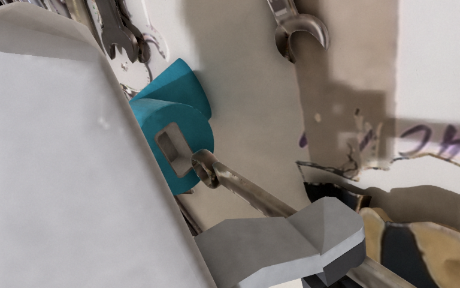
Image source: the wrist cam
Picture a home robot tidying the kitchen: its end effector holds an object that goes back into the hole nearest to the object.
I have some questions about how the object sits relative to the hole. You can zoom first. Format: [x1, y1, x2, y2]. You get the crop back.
[140, 100, 320, 280]
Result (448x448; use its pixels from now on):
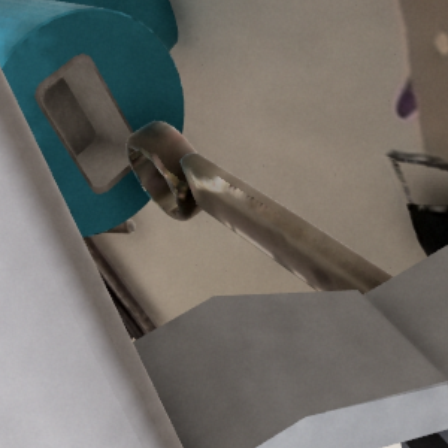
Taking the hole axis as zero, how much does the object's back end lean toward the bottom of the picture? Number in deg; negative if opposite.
7
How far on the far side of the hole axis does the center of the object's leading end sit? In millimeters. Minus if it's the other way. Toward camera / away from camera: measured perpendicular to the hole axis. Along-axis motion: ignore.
13.8
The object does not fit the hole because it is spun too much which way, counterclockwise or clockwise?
clockwise
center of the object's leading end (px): (142, 155)
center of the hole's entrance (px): (91, 125)
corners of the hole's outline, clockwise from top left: (35, 94), (86, 55), (142, 153), (97, 192)
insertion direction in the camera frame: [-0.63, -0.17, 0.76]
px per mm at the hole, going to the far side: 3.9
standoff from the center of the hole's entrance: 2.3 mm
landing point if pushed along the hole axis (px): (137, 152)
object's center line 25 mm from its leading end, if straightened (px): (212, 180)
